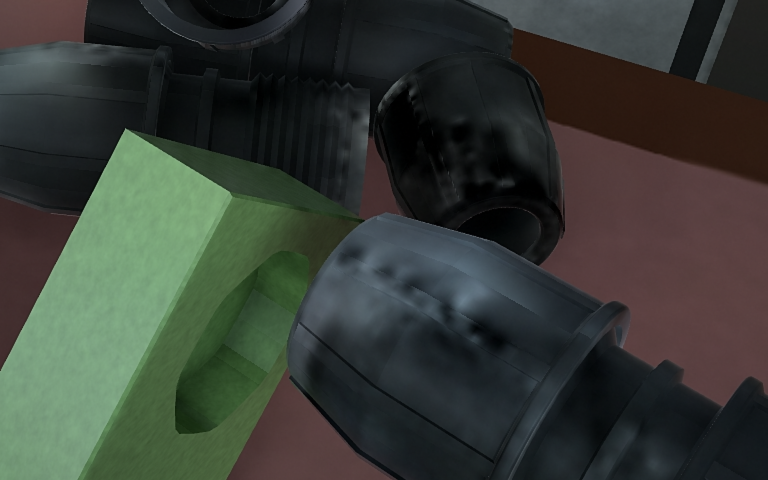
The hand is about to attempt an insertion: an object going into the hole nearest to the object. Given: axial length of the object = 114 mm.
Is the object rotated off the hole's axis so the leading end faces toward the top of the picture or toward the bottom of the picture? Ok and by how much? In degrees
down, 0.5°

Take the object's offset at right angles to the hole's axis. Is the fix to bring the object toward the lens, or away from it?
Away from the lens, 19 mm.

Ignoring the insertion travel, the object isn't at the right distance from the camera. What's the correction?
Move it farther from the camera.

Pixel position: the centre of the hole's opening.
(244, 343)

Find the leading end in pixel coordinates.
(340, 294)

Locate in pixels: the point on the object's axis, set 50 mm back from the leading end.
(581, 440)

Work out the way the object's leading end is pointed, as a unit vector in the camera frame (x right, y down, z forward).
[-0.82, -0.48, 0.32]

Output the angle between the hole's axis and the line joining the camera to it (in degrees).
68.8°

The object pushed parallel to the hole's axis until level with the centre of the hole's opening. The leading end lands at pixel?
(262, 246)

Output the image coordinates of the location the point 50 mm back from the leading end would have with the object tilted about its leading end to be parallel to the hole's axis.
(580, 443)
